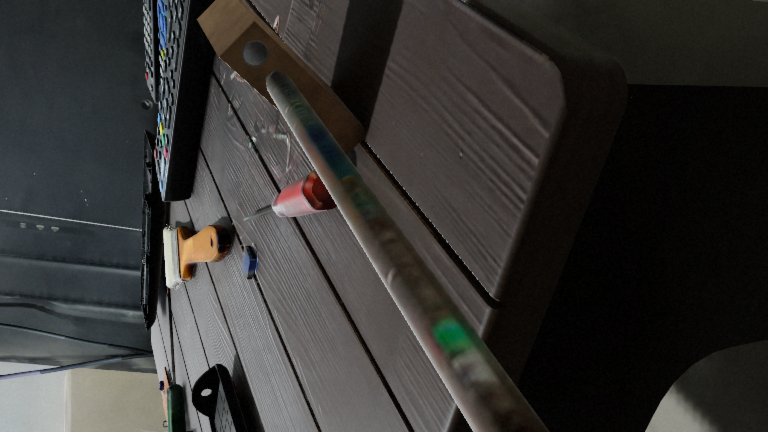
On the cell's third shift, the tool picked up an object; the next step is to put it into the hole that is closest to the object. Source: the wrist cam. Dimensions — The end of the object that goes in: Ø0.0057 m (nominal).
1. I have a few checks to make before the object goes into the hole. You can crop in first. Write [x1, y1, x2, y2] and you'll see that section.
[150, 0, 360, 210]
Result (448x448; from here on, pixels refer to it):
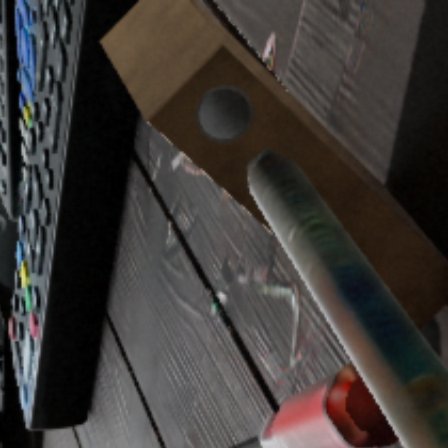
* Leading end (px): (259, 157)
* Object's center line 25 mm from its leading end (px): (304, 224)
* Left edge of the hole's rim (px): (199, 118)
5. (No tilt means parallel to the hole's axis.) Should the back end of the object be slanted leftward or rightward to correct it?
It should be slanted rightward.
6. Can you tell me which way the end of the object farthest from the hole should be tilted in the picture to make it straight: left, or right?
Right
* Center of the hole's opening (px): (224, 114)
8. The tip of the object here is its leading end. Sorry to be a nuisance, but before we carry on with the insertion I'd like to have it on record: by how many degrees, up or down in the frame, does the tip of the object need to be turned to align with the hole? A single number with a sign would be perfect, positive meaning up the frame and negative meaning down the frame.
+7°
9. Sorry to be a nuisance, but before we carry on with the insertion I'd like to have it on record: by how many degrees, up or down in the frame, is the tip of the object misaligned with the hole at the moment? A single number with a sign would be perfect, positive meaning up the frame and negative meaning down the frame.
-7°
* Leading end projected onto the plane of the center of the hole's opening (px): (187, 54)
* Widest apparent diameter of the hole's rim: 52 px
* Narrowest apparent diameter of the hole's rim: 49 px
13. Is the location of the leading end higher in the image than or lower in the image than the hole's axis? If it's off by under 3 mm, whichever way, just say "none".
Higher
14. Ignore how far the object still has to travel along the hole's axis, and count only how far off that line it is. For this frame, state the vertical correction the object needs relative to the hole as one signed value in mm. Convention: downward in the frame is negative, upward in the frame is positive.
-8 mm
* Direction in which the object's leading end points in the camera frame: [-0.30, -0.42, 0.86]
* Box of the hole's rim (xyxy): [199, 89, 250, 139]
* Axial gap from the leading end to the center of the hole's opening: 35 mm
